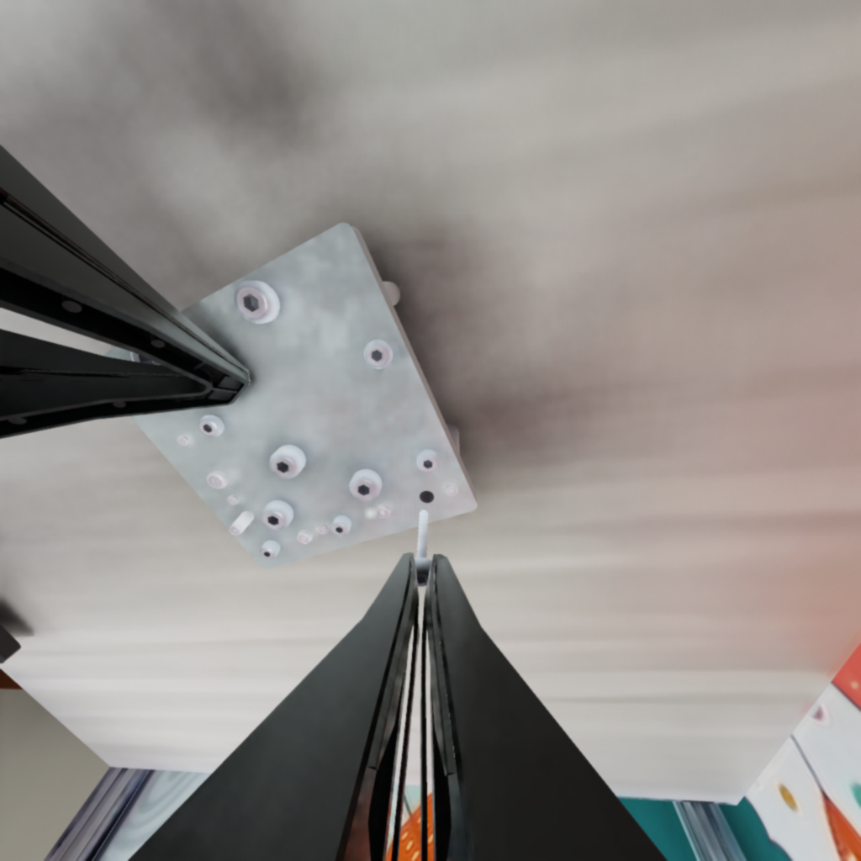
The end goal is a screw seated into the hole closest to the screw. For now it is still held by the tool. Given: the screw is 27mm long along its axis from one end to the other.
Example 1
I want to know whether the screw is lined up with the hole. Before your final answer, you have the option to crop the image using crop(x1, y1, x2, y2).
crop(320, 440, 490, 610)
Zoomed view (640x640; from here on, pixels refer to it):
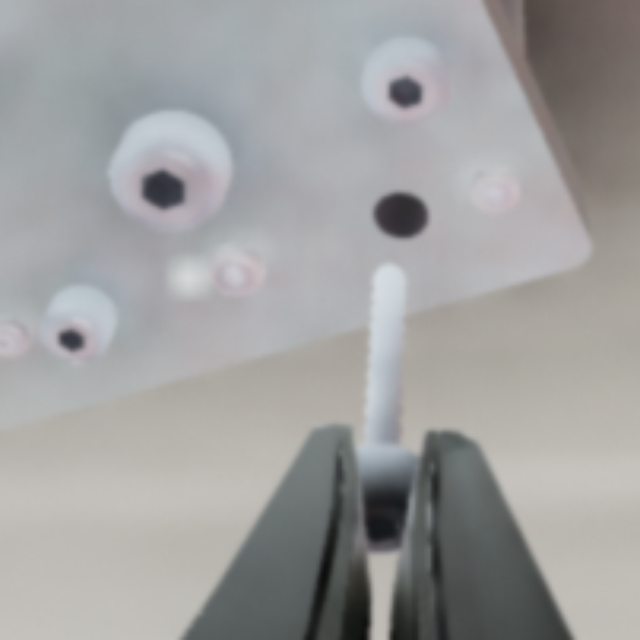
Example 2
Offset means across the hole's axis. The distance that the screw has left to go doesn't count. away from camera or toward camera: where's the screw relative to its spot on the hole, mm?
toward camera, 4.3 mm
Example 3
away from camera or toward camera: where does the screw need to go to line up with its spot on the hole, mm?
away from camera, 4.3 mm
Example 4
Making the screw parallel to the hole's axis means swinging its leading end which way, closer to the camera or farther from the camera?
farther
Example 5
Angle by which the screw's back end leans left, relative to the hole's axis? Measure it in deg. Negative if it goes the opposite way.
-3
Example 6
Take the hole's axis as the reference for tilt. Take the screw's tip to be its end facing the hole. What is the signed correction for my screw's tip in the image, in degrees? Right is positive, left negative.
3°
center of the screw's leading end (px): (390,274)
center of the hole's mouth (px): (401,215)
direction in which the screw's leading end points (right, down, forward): [0.01, -0.50, 0.87]
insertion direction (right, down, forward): [0.07, -0.42, 0.90]
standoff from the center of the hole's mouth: 15.2 mm
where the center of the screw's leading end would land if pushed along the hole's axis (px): (401,183)
